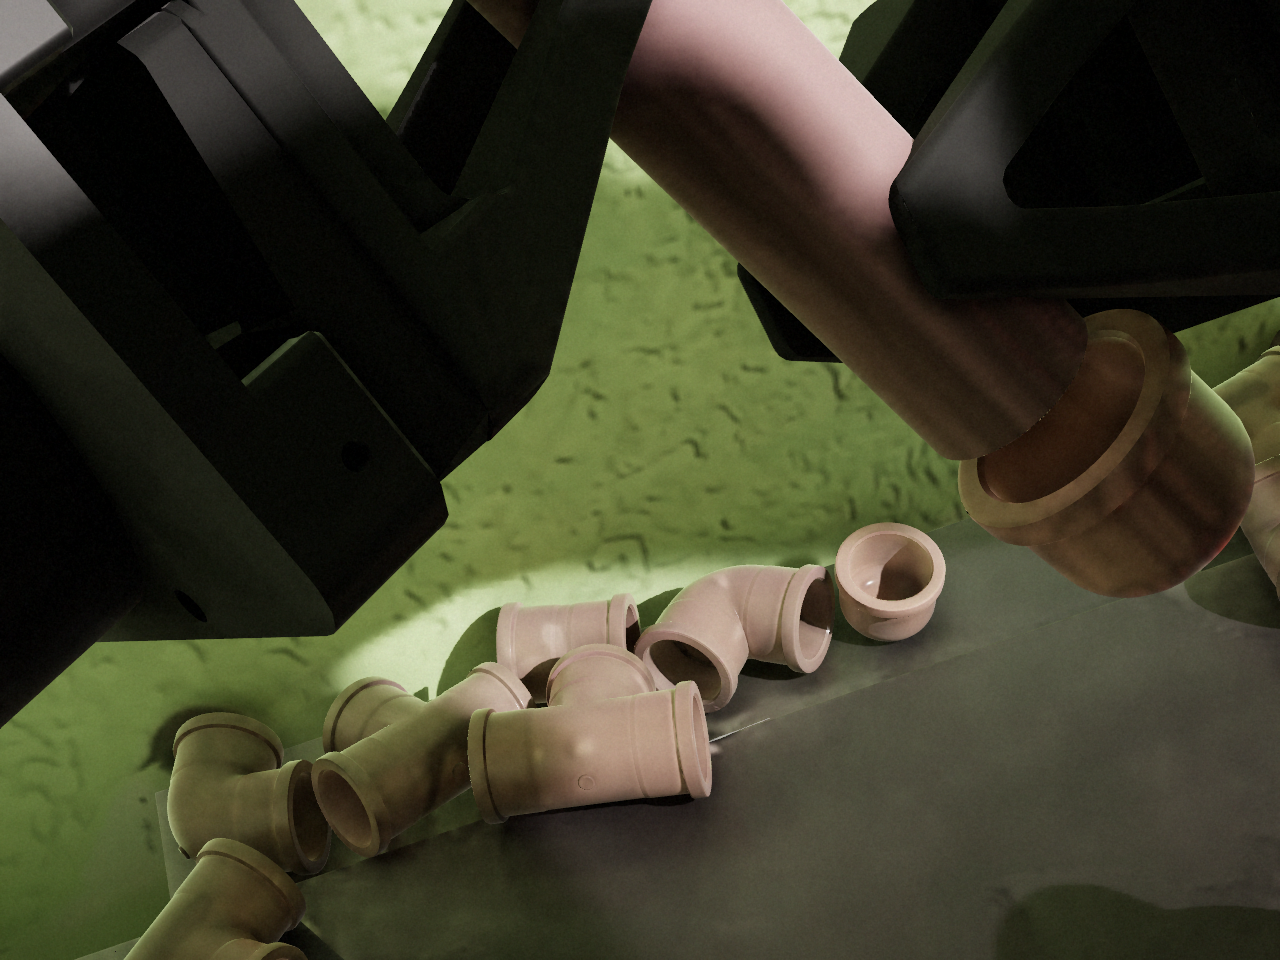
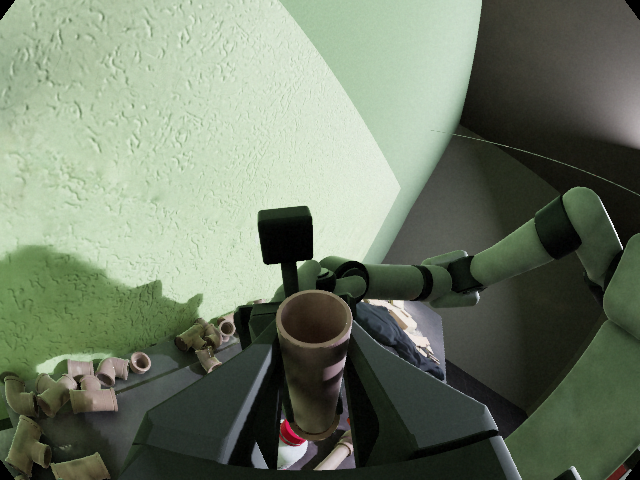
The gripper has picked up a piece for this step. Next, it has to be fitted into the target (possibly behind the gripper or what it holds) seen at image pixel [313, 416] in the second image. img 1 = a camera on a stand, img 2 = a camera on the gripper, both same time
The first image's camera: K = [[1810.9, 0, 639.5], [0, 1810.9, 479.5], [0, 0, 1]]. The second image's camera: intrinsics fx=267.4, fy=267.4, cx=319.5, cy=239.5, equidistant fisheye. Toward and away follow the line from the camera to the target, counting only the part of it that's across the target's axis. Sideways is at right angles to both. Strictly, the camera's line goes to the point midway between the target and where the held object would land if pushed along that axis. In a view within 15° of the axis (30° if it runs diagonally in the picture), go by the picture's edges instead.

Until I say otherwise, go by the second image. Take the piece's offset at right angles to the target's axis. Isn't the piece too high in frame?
No
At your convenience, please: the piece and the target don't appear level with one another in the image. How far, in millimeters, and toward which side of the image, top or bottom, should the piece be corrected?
Toward the top, 1.9 mm
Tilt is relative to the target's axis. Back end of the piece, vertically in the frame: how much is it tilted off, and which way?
4°, up
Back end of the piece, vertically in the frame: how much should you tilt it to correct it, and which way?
4°, down
